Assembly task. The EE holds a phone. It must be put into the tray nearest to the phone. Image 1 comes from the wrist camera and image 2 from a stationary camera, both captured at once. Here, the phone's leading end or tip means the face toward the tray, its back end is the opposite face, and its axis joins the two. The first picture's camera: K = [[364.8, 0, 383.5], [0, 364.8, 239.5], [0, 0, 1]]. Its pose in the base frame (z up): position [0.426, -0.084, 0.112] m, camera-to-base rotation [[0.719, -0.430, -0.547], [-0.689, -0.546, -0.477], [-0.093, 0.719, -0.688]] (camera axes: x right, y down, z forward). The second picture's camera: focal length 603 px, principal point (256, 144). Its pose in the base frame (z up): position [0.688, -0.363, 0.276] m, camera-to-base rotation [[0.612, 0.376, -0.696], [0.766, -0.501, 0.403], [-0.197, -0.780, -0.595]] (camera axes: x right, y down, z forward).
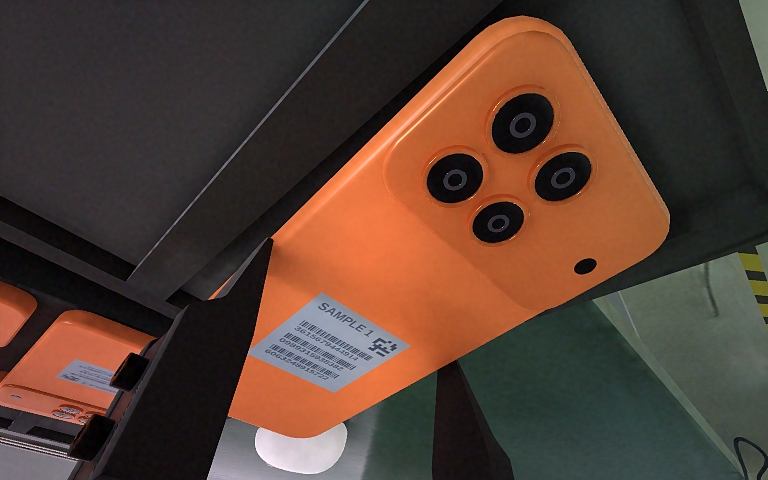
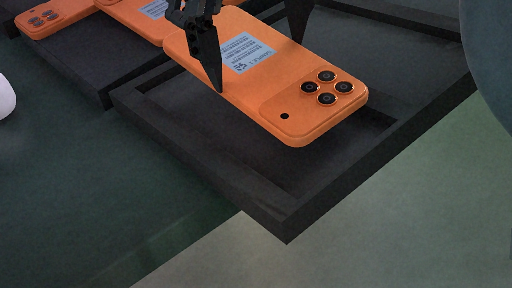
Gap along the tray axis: 25 mm
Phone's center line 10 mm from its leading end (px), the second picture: (258, 62)
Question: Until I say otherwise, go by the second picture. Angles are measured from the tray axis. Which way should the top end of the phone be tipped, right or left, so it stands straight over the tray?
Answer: It should be tipped left.
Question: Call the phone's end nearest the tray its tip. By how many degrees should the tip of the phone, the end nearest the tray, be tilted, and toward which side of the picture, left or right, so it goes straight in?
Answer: 6° to the right
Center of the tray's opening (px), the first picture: (388, 263)
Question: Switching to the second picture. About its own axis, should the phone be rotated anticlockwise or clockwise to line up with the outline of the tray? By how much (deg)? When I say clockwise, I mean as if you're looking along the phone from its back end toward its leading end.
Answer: 1° clockwise
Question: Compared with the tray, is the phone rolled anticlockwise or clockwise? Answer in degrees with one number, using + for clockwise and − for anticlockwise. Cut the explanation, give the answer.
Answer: -1
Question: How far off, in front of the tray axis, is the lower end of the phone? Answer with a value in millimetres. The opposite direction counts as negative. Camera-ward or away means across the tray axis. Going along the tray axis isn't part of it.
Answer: -2
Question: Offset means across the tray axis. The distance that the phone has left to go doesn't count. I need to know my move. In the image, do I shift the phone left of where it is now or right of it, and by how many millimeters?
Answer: Left of it, 12 mm
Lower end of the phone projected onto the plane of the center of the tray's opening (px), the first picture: (377, 242)
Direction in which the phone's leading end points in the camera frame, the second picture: [0.07, 0.69, 0.72]
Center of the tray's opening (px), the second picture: (251, 104)
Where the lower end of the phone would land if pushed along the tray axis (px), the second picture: (265, 99)
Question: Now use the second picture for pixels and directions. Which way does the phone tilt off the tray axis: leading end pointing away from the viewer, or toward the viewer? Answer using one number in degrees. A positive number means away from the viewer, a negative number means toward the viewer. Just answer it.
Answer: 10
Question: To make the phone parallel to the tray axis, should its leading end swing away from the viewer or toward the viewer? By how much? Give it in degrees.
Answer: 10° toward
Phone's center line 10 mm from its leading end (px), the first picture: (370, 322)
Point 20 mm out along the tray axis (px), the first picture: (384, 305)
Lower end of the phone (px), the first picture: (369, 298)
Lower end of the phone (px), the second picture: (259, 72)
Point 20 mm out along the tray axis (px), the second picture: (246, 83)
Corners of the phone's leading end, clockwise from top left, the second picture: (158, 49), (231, 10), (374, 99), (296, 154)
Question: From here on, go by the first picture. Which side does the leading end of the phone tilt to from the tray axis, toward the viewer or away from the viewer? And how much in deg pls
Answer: 9° away
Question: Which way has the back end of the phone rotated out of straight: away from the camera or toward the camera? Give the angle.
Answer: Toward the camera, 9°
